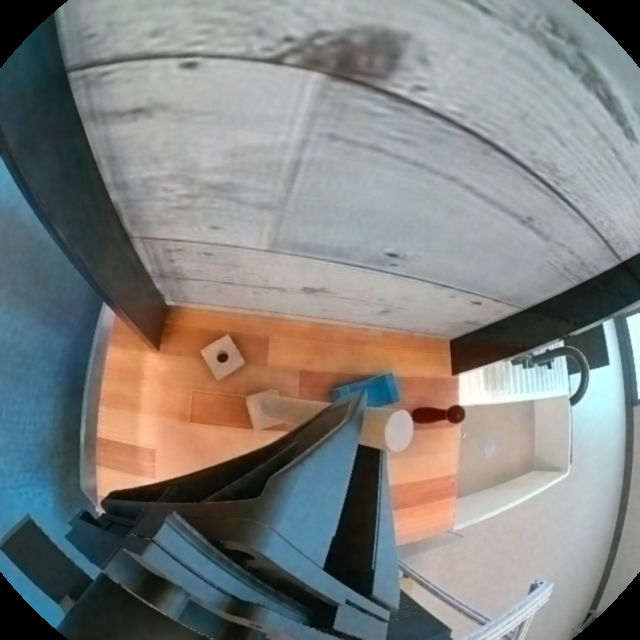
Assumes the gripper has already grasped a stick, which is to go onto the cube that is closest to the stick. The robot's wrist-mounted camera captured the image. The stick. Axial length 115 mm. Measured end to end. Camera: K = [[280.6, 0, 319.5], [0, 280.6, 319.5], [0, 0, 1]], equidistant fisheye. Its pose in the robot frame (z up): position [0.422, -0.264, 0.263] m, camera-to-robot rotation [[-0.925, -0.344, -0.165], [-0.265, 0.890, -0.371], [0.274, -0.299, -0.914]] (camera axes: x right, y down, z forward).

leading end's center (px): [271, 406]
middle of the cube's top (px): [265, 409]
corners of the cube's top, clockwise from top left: [244, 396], [277, 387], [287, 421], [254, 431]
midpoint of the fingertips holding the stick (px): [363, 410]
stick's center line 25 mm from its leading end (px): [287, 409]
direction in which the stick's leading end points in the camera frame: [-0.54, 0.20, 0.82]
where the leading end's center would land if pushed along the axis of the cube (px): [266, 406]
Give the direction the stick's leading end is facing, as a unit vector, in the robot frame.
[0.30, 0.01, -0.95]
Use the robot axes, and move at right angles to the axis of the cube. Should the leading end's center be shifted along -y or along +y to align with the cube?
+y
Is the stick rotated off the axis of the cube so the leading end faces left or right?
left
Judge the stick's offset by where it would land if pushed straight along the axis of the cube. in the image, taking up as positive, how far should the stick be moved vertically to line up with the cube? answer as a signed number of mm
-2.6 mm
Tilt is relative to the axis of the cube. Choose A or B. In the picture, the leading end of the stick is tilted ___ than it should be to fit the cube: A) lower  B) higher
B
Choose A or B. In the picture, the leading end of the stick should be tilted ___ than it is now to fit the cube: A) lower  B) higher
A
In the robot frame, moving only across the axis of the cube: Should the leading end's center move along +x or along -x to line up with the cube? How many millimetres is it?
-x, 0.5 mm
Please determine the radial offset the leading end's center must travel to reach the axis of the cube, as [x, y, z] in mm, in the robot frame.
[-0.5, 2.5, 0.0]
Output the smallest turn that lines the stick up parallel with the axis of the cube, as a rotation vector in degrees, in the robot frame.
[-1, 17, 0]
